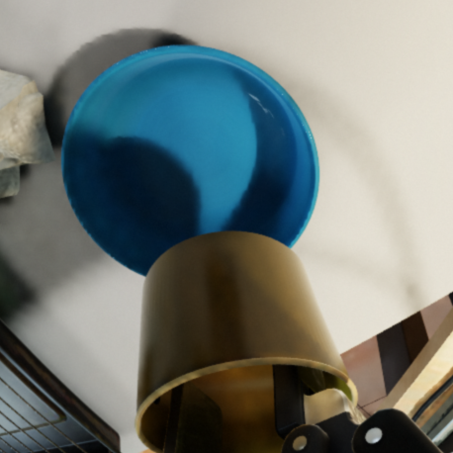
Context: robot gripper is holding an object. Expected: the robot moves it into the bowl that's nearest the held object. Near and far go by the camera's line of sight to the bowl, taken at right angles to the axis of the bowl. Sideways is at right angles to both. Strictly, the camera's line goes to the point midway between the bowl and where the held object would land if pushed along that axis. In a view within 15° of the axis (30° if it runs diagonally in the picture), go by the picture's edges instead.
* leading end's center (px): [226, 294]
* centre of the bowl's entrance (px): [183, 180]
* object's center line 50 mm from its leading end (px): [244, 408]
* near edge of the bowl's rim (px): [222, 57]
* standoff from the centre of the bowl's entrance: 41 mm
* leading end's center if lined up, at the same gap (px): [159, 228]
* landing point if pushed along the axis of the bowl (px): [236, 239]
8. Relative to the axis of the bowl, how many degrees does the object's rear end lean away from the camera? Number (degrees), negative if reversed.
+4.4
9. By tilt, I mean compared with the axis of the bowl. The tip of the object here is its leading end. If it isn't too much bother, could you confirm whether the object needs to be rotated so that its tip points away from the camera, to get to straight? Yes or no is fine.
Yes
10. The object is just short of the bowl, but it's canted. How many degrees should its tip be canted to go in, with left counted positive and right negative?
-14.9°
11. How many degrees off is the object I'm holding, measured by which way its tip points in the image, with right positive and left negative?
-14.9°
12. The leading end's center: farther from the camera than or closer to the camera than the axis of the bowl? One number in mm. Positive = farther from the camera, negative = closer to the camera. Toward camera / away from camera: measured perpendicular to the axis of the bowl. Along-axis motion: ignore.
+20
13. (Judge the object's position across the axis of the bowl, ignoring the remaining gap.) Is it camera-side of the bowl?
No.
